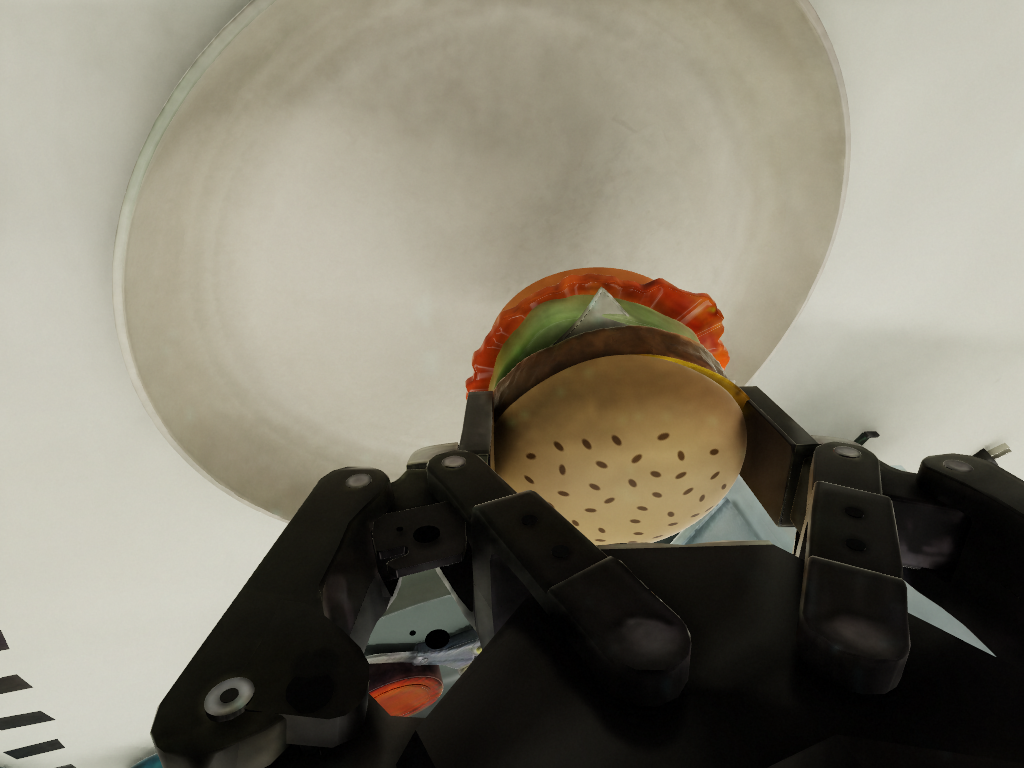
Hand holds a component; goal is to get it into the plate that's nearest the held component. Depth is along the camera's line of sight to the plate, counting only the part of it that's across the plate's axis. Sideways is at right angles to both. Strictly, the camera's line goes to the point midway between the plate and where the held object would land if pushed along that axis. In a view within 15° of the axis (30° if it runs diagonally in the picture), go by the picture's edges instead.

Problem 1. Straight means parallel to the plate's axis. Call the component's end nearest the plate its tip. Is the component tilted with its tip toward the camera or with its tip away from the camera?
It's tilted 10° with its tip away from the camera.
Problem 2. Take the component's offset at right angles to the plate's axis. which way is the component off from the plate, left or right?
right
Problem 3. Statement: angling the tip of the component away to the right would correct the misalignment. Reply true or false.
false
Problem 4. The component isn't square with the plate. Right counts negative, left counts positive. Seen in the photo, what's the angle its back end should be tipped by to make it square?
-14°
